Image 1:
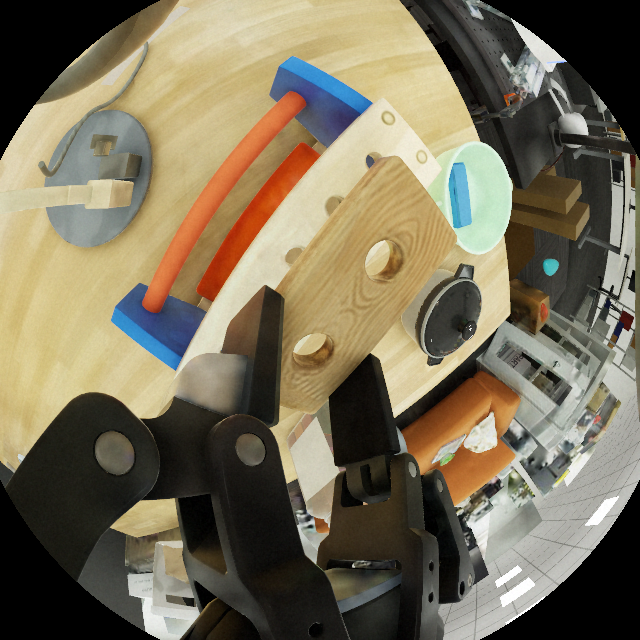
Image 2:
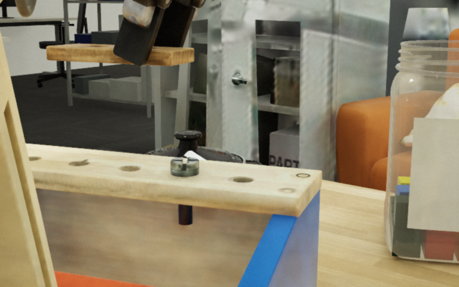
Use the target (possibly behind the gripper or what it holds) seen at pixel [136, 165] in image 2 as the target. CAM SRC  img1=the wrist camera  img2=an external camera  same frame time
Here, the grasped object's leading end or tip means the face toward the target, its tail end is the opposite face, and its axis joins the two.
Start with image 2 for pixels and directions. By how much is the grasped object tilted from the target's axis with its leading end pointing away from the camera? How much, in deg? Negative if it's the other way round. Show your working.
If it were straight, the grasped object would be seen about 85° from end-on
It's seen about 86° from end-on
Its tail end leans 86 - 85 = 1° away from the camera, so its leading end points towards the camera
Final answer: -1
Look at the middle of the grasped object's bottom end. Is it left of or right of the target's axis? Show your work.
Leading end at (121, 61), target at (136, 165)
Gap along the axis ≈ 73.6 mm
Pushed straight on, it lands at (124, 169)
Its miss has a component of 12.1 px left
Scale that way ≈ 1.46 px/mm
Offset = 12.1 / 1.46 = 8.3 mm
Final answer: left
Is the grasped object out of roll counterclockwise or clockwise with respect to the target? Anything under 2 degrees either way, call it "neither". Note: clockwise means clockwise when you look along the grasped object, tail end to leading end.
neither
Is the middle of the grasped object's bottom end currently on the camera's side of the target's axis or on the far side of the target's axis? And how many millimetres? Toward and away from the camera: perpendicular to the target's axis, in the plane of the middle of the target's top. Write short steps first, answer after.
Image 2: leading end at (121, 61), target at (136, 165)
Image 1: leading end at (339, 295), target at (305, 266)
Let g be the gap along the axis, d the offset away from image 2's camera, and s the offset to the right in image 2
s ≈ -8.3 mm
In image 2 it looks 69.1 mm out along the axis: 0.97 g + 0.25 d = 69.1
In image 1 it looks 14.9 mm out along the axis: 0.35 g + 0.75 d + 0.56 s = 14.9
Solving: g = 73.3 mm, d = -8.2 mm
Final answer: camera's side, 8.2 mm
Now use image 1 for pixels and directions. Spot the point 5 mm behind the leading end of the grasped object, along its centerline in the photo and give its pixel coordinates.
(345, 301)
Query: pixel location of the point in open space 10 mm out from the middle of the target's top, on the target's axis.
(310, 270)
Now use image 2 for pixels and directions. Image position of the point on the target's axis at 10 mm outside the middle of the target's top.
(136, 151)
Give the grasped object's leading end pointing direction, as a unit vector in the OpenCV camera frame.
[-0.02, 0.98, 0.20]
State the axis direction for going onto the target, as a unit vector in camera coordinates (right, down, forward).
[0.00, 0.98, 0.22]
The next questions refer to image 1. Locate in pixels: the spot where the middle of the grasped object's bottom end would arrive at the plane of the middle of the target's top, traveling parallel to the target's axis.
(294, 252)
